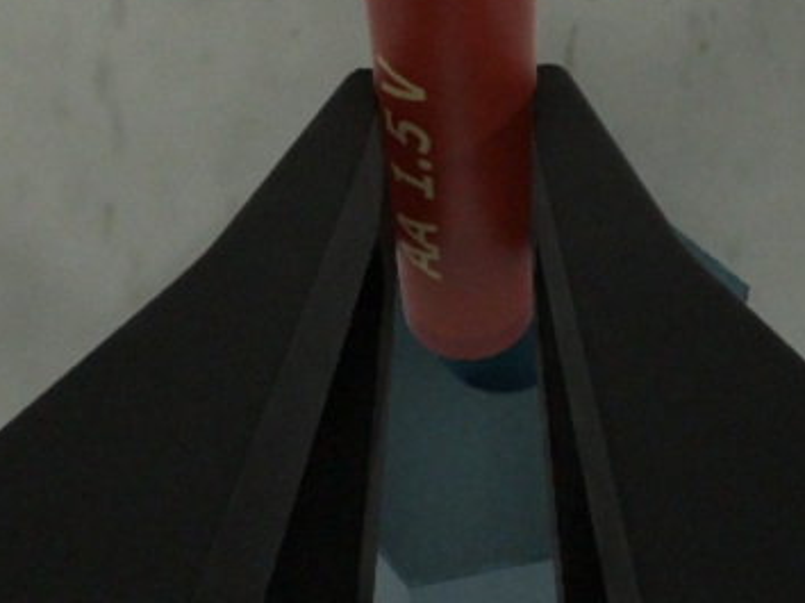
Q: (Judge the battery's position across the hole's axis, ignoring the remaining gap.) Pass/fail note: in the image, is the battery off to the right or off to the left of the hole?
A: Off to the left
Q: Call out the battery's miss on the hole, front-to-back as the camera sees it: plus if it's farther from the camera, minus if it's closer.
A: -11.4 mm
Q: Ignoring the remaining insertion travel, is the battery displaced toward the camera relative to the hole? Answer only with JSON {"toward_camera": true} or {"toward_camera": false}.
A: {"toward_camera": true}
